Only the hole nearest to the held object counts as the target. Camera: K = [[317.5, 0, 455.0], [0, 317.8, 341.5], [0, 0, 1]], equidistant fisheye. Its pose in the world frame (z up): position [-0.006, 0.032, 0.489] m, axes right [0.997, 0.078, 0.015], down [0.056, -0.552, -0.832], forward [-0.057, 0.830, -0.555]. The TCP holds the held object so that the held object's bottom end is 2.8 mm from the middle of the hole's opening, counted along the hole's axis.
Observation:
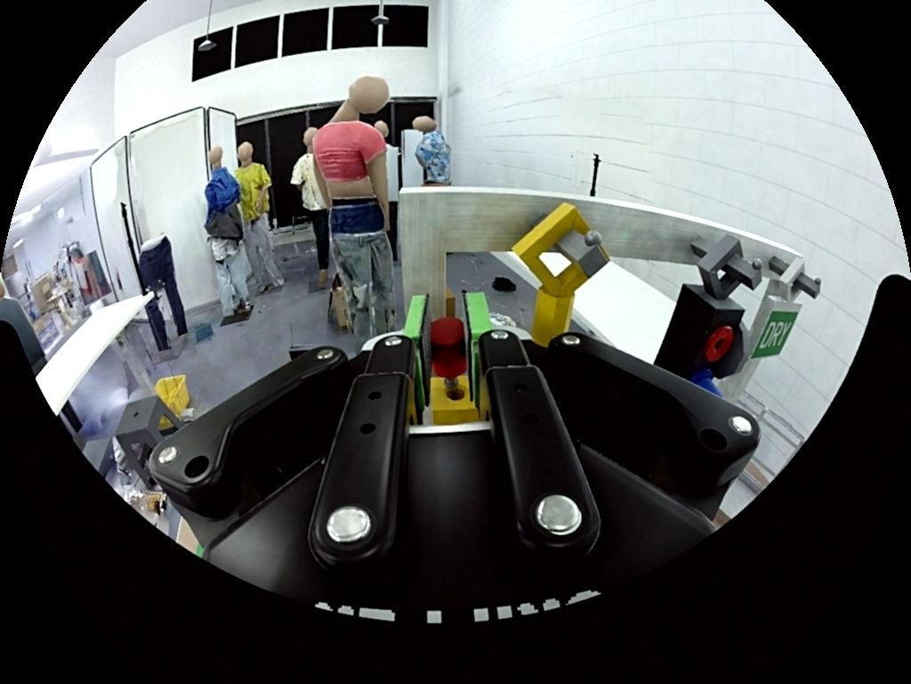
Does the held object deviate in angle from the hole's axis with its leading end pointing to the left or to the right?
Right
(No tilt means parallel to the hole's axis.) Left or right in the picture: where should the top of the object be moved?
Right
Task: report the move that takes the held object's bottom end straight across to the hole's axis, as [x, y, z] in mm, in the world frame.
[1.9, 0.5, 0.0]
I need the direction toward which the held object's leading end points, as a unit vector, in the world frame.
[0.04, 0.20, -0.98]
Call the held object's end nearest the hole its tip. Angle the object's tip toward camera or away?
toward
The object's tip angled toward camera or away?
away
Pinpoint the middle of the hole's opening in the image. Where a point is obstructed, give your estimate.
x=455, y=391
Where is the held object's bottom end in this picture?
x=451, y=388
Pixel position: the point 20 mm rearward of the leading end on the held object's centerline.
x=449, y=360
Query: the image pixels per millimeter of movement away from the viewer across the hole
1.4
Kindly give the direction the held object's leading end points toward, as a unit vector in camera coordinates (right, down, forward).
[0.05, 0.71, 0.71]
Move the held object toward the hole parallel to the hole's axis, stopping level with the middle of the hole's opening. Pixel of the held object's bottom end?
x=451, y=392
